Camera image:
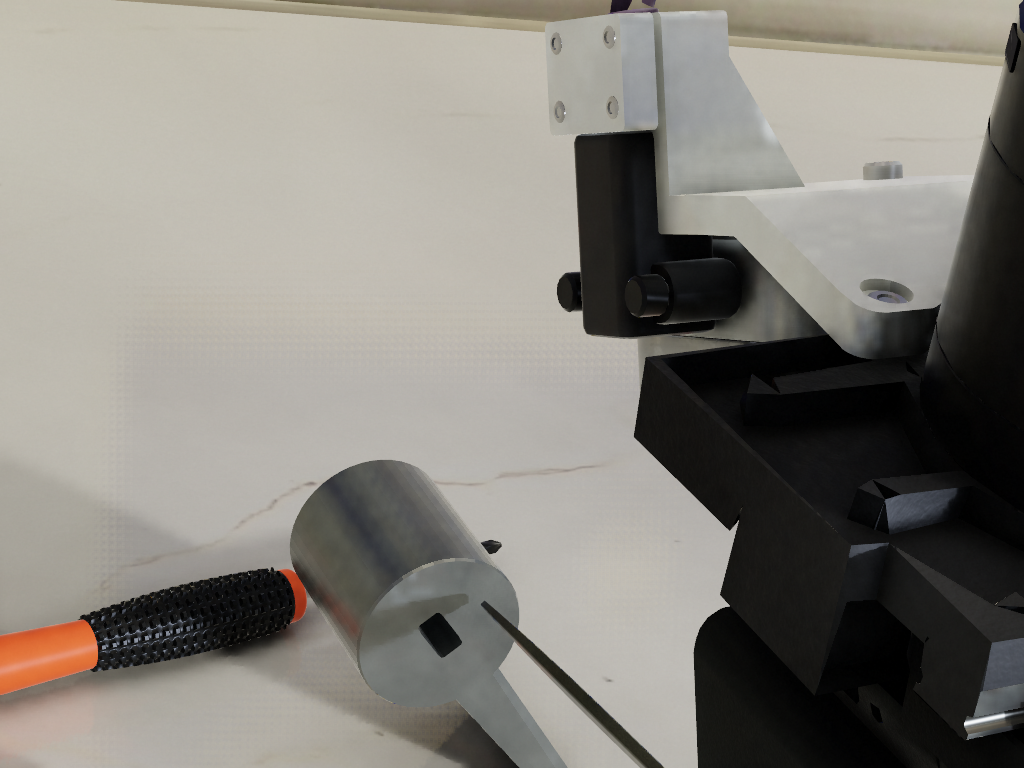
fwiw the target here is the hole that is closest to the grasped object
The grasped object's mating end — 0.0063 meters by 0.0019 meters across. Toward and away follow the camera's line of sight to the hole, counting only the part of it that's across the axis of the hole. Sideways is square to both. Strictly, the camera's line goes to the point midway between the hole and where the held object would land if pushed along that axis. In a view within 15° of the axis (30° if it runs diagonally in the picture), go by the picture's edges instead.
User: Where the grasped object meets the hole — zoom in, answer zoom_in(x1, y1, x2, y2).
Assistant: zoom_in(370, 440, 610, 680)
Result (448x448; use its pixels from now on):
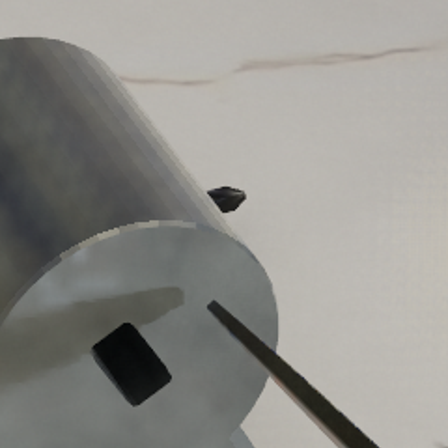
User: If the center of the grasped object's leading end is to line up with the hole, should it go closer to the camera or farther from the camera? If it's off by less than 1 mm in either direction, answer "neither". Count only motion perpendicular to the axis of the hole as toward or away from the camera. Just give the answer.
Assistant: Farther
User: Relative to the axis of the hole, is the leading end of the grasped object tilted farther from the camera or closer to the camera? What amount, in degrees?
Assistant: 4 degrees farther
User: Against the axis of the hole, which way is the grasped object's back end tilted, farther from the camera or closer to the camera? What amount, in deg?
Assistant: 4 degrees closer
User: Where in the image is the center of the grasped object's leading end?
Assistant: (213, 308)
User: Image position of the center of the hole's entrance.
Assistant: (131, 364)
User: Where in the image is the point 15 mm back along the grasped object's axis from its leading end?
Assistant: (286, 378)
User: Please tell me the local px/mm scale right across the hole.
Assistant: 10.8
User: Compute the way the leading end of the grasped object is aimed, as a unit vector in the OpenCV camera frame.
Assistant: [-0.44, -0.35, 0.82]
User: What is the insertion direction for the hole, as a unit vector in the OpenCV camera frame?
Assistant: [-0.40, -0.46, 0.79]
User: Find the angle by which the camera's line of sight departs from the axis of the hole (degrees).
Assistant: 41
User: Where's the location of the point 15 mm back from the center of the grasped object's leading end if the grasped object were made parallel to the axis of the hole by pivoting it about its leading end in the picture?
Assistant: (278, 396)
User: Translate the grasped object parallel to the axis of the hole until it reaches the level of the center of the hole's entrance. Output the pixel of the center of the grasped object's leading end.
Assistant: (197, 285)
